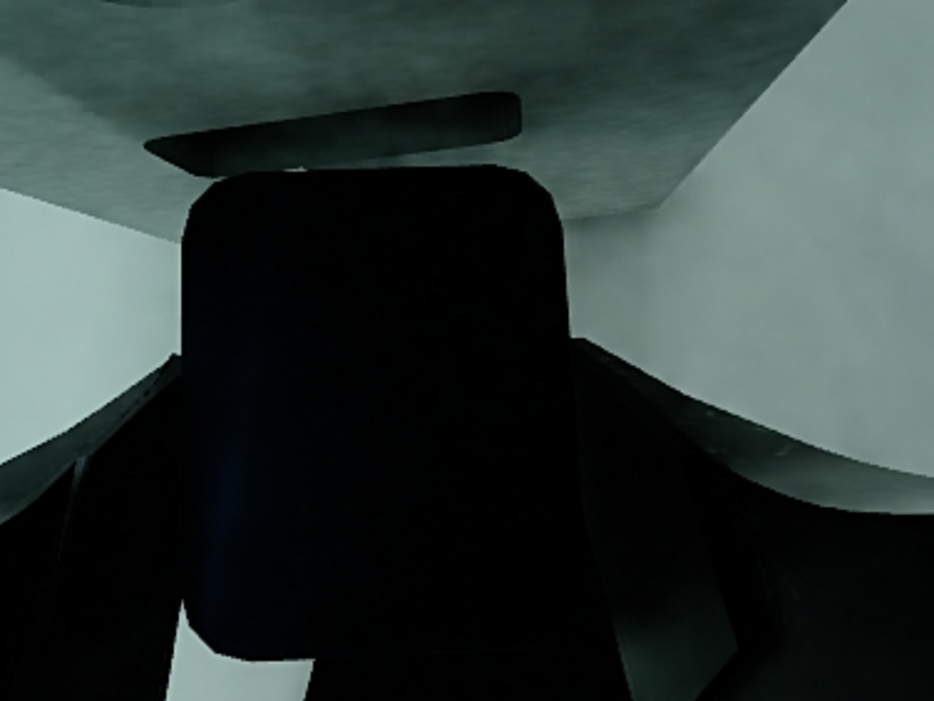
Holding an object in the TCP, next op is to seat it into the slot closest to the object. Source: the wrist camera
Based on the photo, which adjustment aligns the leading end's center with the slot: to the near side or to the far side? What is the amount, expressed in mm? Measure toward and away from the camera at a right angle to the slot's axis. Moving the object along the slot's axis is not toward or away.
Near side, 2 mm
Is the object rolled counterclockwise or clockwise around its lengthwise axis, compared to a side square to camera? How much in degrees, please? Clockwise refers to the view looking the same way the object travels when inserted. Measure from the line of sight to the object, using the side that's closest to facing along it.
0 degrees
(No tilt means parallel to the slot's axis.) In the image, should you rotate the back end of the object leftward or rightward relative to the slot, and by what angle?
Rightward, 3°
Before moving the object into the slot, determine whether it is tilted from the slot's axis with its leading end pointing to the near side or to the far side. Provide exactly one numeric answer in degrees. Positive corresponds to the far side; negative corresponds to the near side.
1
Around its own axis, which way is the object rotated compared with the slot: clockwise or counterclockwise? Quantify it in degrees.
Clockwise, 10 degrees
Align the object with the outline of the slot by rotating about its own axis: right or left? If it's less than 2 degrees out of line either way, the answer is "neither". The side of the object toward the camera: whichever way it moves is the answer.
Left
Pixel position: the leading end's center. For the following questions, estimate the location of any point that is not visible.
(371, 181)
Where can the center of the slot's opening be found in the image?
(340, 140)
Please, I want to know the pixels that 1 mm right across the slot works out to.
5.4
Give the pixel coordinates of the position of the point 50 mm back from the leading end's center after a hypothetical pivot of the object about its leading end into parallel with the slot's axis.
(395, 454)
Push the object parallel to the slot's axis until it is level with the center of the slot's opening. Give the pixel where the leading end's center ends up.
(368, 141)
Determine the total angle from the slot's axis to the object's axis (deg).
3 degrees
